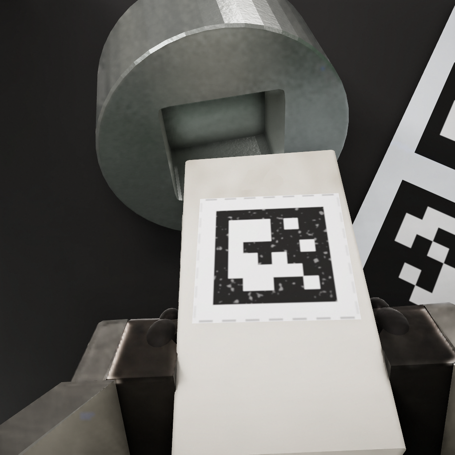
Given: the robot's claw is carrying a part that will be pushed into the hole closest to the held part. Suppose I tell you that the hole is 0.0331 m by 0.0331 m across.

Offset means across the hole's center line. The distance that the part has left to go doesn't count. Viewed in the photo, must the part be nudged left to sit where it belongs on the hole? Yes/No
Yes
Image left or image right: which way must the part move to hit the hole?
Image left
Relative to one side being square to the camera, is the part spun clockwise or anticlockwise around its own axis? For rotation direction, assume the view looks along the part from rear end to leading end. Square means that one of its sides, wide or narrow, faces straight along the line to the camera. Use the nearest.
clockwise
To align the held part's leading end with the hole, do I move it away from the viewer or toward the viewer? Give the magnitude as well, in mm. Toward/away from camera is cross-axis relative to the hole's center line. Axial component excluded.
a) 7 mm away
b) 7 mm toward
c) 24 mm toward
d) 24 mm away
a
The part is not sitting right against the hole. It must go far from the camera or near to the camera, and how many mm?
Far from the camera, by 7 mm.
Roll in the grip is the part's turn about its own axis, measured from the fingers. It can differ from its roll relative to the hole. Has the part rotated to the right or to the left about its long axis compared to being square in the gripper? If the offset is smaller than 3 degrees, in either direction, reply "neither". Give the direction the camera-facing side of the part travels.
neither
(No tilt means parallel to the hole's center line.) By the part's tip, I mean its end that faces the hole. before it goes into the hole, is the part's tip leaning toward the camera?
yes
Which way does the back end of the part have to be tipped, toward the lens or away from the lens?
Toward the lens
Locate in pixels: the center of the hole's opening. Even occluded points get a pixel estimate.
(226, 149)
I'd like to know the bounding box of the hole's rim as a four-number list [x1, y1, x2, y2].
[156, 87, 285, 201]
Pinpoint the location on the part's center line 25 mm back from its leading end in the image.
(269, 300)
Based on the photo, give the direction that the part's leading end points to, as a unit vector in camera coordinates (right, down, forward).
[-0.02, -0.78, 0.62]
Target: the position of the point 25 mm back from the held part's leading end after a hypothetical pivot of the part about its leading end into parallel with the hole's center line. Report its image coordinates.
(289, 293)
